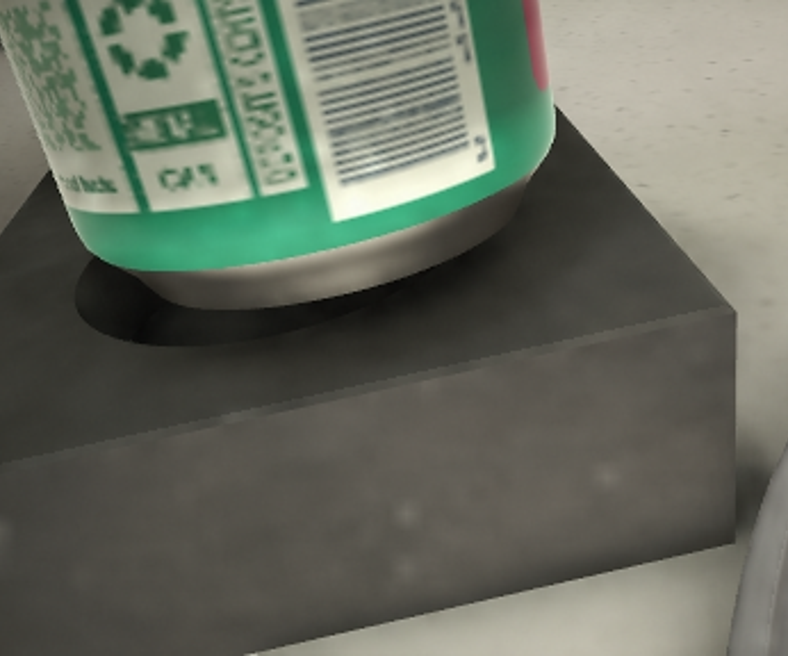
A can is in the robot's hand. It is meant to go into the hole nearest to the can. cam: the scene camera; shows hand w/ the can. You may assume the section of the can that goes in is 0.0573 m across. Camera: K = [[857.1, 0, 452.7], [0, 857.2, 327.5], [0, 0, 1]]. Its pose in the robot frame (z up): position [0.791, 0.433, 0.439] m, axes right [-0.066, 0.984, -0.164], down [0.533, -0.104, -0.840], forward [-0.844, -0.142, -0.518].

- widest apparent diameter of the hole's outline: 417 px
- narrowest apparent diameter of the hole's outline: 162 px
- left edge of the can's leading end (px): [150, 282]
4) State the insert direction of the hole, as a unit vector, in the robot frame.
[0.00, 0.00, -1.00]
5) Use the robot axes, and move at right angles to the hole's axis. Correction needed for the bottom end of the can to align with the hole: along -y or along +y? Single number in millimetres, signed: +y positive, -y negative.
-12
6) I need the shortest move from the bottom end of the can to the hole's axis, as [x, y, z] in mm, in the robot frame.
[-13.6, -12.4, 0.0]
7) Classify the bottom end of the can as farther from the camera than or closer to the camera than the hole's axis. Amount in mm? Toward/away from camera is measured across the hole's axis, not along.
17 mm closer
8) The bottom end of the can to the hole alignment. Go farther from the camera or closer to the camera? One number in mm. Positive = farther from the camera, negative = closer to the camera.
17
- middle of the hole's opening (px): [280, 233]
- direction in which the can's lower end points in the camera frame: [0.19, 0.89, 0.41]
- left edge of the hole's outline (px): [75, 286]
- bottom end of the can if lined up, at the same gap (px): [271, 201]
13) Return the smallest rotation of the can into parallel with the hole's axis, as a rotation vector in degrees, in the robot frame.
[-2, 7, 0]
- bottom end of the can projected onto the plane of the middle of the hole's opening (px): [347, 268]
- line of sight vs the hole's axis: 68°
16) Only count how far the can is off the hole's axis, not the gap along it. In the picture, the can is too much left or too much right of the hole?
Too much right
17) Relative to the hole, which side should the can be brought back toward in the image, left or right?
Left
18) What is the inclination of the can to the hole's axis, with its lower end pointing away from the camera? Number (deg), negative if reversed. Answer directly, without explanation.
-7
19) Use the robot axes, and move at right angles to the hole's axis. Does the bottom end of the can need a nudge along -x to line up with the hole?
yes
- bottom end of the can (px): [338, 233]
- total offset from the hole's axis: 18 mm
